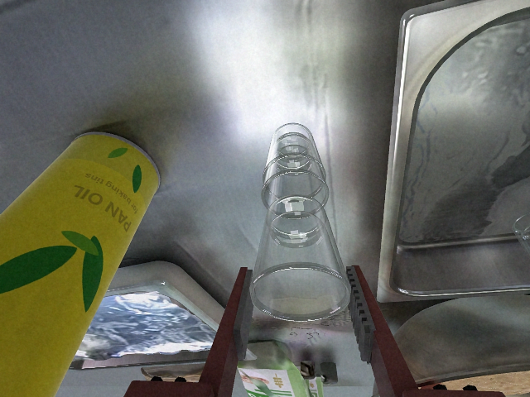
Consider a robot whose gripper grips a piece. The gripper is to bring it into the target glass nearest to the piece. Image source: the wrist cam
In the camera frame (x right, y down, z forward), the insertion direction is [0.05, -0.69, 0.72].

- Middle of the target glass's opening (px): [294, 197]
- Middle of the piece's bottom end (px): [295, 216]
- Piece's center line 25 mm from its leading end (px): [297, 244]
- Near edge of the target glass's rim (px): [293, 173]
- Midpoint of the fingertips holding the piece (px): [299, 281]
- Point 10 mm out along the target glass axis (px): [295, 206]
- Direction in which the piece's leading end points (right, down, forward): [0.05, -0.64, 0.77]
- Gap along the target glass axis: 26.5 mm
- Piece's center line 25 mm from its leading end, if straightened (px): [296, 246]
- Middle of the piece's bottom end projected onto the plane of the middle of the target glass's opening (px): [294, 189]
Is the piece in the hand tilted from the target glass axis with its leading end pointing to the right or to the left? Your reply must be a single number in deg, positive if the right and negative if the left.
0
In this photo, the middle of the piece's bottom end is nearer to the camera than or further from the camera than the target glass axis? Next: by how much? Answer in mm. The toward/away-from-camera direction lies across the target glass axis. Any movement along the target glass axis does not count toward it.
7.9 mm nearer
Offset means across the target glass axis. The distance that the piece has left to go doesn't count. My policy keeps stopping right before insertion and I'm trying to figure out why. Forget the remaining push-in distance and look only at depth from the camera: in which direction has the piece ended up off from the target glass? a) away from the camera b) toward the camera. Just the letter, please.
b
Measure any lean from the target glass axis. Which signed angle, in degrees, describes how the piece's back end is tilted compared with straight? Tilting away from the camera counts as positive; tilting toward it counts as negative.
-5°
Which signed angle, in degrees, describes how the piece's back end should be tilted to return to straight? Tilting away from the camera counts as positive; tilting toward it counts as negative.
+5°
